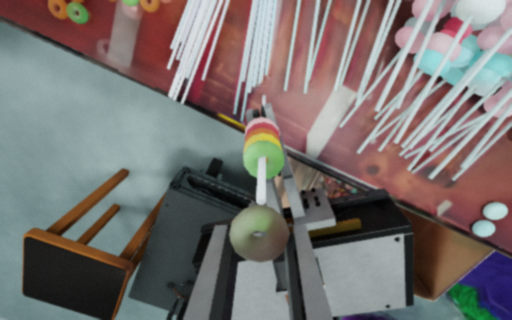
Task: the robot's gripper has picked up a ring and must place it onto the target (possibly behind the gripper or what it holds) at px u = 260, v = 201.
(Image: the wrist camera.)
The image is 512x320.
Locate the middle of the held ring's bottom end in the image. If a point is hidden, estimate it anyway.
(259, 226)
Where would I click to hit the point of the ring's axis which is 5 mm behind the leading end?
(259, 236)
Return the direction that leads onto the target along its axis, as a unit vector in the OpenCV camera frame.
[0.05, -0.43, 0.90]
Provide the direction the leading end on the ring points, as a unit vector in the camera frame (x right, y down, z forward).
[0.05, -0.36, 0.93]
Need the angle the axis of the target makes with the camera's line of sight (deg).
36 deg
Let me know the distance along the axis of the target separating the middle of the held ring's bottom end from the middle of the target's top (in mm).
2 mm
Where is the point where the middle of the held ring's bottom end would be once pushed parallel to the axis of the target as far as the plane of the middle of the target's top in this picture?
(259, 221)
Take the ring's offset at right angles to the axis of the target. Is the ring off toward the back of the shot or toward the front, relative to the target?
Toward the back
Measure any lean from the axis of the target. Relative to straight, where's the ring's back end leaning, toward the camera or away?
It's leaning toward the camera.
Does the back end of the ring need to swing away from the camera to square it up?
Yes
